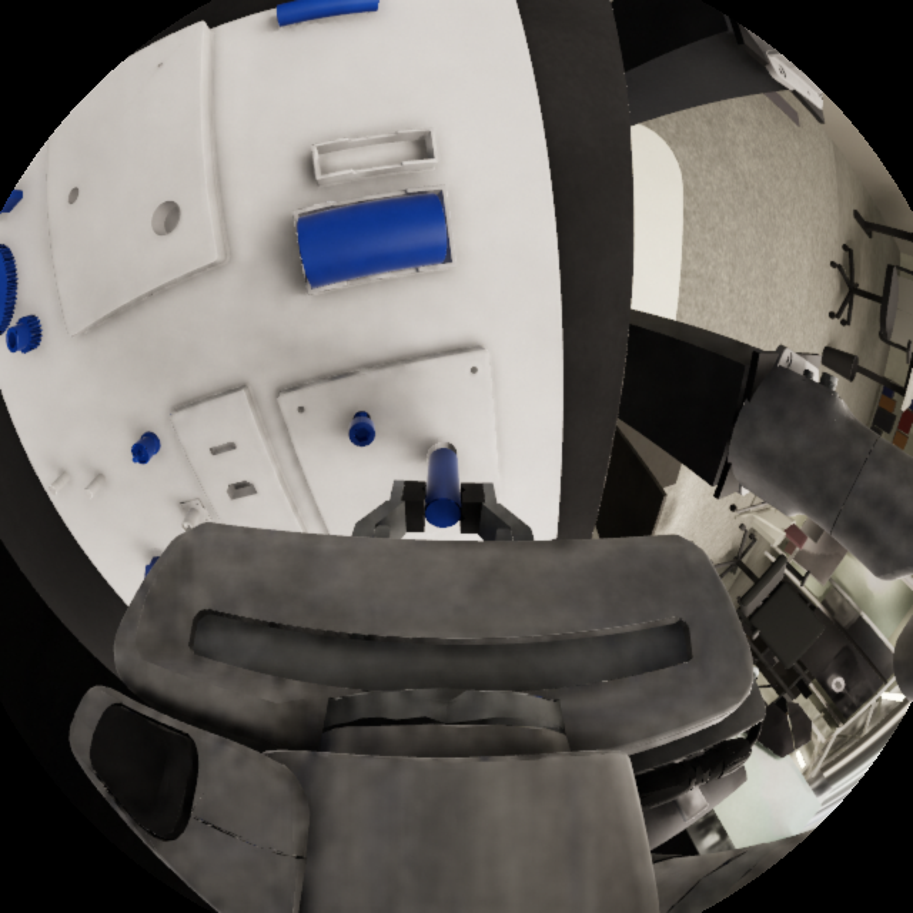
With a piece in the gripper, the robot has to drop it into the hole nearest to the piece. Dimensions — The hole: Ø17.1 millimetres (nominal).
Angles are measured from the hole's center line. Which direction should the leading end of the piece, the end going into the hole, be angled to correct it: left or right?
left

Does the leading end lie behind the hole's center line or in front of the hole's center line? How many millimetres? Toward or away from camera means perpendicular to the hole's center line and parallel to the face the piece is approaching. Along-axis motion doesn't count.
0.4 mm behind

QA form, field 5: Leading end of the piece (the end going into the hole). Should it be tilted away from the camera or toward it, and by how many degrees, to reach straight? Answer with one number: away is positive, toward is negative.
-6°

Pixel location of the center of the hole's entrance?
[441, 455]

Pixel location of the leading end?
[443, 460]

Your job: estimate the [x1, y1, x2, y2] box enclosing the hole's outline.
[426, 442, 456, 469]

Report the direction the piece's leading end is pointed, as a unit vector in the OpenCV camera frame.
[-0.03, -0.46, 0.89]

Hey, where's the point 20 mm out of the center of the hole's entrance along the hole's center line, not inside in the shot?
[450, 474]

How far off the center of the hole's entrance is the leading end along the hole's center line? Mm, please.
4.6 mm

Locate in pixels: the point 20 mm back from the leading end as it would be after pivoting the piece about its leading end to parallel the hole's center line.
[451, 480]

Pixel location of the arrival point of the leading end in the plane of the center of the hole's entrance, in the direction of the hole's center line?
[441, 456]
